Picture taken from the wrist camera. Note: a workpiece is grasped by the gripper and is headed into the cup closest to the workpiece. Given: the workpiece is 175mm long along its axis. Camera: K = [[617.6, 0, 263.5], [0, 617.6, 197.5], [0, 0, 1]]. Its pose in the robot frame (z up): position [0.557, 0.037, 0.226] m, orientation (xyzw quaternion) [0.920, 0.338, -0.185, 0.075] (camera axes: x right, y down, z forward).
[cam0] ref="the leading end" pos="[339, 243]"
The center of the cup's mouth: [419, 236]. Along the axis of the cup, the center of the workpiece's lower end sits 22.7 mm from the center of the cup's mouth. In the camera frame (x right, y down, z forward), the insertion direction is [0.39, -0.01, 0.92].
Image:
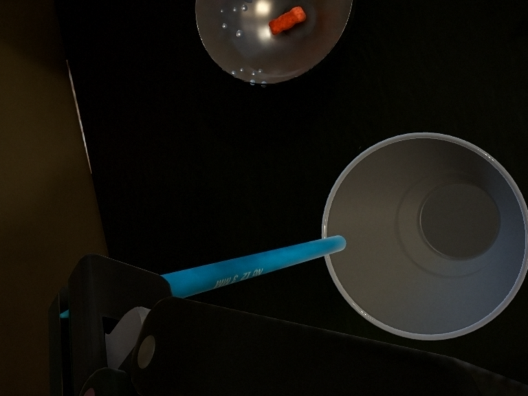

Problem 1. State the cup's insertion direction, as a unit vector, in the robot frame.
[0.00, 0.00, -1.00]

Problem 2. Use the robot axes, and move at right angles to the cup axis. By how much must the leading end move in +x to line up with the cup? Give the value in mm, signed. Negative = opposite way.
23.4

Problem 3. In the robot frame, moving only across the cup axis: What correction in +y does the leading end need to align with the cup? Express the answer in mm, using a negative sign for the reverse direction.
22.7

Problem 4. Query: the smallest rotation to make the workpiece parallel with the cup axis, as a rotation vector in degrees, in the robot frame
[-2, 2, 0]

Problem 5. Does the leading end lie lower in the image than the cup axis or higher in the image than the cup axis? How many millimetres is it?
Lower, 2.3 mm

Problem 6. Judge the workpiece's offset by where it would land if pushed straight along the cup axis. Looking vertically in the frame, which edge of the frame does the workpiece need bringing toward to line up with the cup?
The top edge

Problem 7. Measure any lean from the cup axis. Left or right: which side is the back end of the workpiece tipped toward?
Left

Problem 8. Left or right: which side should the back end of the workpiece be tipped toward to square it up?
Right

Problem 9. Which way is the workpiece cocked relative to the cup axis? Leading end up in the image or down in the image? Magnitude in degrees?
0°
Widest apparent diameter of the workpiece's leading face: 16 px
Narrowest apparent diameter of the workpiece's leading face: 15 px
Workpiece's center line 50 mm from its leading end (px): [297, 253]
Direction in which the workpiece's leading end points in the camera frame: [0.43, -0.02, 0.90]
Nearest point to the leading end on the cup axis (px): [411, 240]
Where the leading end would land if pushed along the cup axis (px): [352, 239]
